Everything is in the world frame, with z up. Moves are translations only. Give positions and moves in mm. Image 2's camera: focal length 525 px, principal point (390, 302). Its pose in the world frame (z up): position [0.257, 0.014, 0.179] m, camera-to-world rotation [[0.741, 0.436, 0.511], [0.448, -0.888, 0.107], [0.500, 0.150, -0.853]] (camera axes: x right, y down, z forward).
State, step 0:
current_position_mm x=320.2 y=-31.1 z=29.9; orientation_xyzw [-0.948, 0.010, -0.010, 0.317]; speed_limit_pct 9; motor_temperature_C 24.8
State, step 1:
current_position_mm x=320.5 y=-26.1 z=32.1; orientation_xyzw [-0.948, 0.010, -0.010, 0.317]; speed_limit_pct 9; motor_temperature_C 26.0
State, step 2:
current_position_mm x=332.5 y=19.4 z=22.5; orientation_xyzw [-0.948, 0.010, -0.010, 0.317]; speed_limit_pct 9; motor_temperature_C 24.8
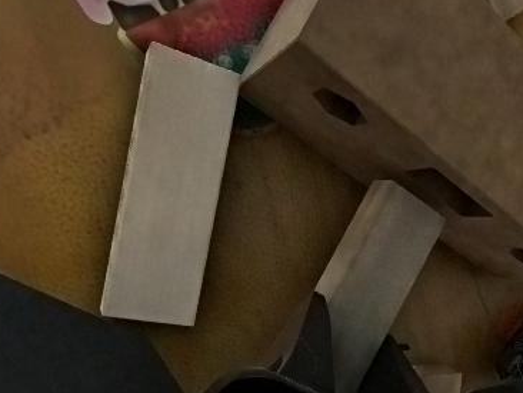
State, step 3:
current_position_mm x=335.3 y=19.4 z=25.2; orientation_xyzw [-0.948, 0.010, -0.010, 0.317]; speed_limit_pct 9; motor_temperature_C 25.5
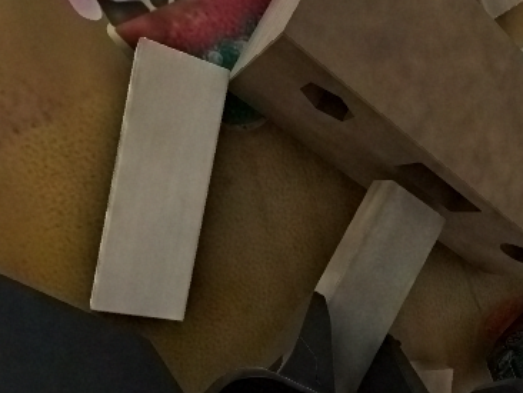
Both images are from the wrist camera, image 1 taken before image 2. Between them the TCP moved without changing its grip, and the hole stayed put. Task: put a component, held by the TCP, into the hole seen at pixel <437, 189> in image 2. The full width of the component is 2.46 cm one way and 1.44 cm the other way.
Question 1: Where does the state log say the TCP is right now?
x=335.3 y=19.4 z=25.2
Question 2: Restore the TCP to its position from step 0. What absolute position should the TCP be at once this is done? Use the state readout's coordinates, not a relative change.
x=320.2 y=-31.1 z=29.9
